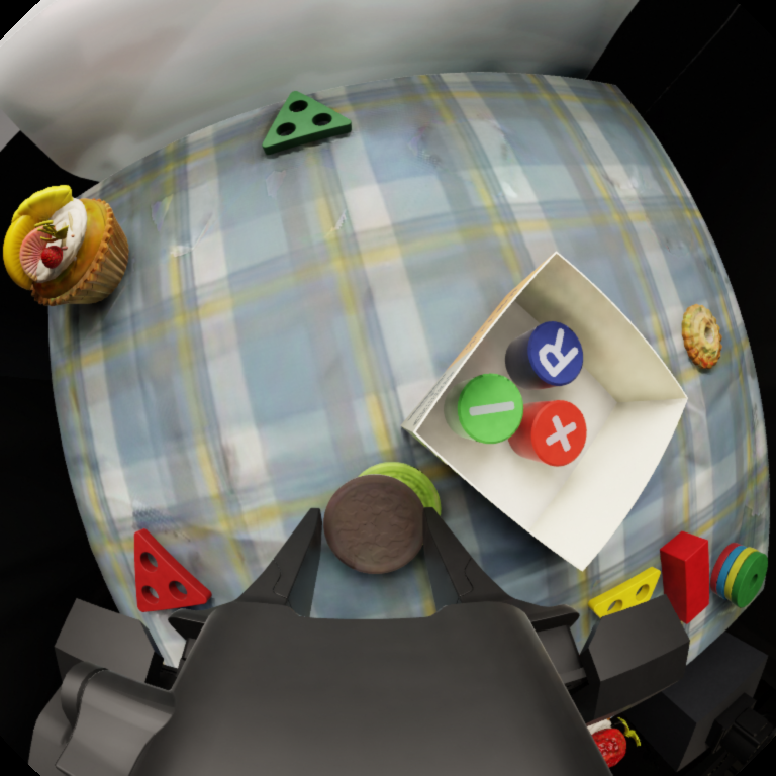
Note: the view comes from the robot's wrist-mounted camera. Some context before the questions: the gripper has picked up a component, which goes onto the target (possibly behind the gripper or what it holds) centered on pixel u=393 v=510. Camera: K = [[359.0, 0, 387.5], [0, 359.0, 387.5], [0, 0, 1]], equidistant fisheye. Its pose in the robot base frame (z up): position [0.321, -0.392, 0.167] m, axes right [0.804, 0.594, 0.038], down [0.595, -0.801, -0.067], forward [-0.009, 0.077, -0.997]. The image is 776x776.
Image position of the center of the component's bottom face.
(375, 523)
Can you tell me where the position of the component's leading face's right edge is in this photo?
(425, 517)
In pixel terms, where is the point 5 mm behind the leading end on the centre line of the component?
(375, 525)
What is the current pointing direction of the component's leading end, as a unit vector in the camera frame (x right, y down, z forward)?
[-0.04, 0.20, 0.98]
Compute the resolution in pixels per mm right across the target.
2.2
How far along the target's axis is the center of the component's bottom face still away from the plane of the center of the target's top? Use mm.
5.4 mm
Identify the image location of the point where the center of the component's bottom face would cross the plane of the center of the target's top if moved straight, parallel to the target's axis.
(375, 519)
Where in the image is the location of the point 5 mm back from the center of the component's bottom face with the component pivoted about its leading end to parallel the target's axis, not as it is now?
(375, 526)
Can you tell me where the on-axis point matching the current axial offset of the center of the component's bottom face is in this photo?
(394, 513)
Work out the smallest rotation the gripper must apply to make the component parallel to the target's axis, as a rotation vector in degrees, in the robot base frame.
[6, 5, 0]
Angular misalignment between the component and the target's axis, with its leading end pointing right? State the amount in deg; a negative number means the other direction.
-1
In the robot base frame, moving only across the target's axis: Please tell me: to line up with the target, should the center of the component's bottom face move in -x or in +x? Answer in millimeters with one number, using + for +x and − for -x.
4.3
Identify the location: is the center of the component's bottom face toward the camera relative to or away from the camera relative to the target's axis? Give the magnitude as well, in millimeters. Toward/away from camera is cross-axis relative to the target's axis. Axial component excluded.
3.4 mm away
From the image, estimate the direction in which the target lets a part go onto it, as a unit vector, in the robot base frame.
[0.00, 0.00, -1.00]
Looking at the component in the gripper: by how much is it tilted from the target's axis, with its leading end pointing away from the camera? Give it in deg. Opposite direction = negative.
8
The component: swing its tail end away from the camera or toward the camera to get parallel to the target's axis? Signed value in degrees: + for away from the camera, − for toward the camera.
8
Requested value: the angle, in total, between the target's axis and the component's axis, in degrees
8
